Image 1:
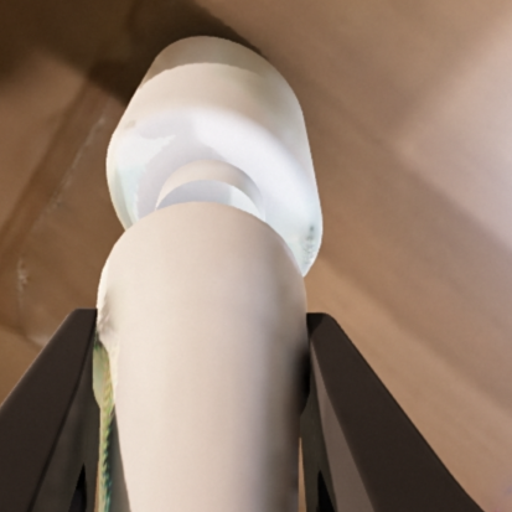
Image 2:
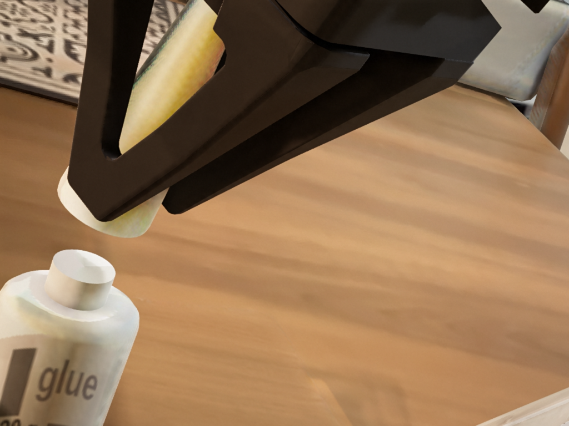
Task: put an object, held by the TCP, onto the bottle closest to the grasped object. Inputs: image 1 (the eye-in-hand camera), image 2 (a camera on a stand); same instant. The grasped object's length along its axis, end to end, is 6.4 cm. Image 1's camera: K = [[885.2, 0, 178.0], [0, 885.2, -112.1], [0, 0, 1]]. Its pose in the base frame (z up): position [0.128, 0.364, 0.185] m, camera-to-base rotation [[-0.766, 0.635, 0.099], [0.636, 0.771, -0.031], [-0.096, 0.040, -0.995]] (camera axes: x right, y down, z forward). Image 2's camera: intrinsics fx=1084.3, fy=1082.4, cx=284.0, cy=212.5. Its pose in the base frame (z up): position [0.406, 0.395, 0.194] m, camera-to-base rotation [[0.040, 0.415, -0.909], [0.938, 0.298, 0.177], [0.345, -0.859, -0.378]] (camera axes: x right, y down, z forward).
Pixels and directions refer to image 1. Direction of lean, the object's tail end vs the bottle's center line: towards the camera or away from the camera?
away
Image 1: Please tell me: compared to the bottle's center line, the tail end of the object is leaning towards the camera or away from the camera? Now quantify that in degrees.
9° away
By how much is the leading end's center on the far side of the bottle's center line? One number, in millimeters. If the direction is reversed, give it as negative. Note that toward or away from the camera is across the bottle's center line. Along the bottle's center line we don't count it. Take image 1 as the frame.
-0.7
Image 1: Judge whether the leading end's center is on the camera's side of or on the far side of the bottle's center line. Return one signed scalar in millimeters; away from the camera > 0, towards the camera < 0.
-0.7
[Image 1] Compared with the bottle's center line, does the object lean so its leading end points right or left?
left
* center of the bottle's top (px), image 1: (207, 235)
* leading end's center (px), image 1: (202, 289)
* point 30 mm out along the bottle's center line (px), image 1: (189, 358)
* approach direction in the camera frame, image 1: [0.10, -0.04, 0.99]
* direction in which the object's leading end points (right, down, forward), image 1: [0.05, -0.21, 0.98]
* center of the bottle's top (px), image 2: (84, 266)
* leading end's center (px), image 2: (103, 207)
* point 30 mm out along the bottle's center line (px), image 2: (119, 159)
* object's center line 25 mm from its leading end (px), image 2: (149, 124)
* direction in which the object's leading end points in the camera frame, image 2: [-0.49, 0.77, 0.41]
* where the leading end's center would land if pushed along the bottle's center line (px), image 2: (84, 264)
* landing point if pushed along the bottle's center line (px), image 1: (210, 230)
